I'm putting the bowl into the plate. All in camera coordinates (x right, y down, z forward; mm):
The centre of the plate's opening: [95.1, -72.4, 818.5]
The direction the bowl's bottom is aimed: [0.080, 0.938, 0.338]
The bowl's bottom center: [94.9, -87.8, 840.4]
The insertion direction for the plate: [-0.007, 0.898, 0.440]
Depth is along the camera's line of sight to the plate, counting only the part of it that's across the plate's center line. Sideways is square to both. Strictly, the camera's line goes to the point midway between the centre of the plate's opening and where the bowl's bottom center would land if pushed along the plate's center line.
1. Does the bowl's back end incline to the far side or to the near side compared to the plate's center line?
Far side
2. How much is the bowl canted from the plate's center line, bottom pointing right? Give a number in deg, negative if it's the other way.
6
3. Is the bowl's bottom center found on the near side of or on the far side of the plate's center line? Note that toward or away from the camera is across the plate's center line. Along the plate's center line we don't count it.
Far side
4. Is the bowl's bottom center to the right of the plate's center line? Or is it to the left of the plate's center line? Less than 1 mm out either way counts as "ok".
Left
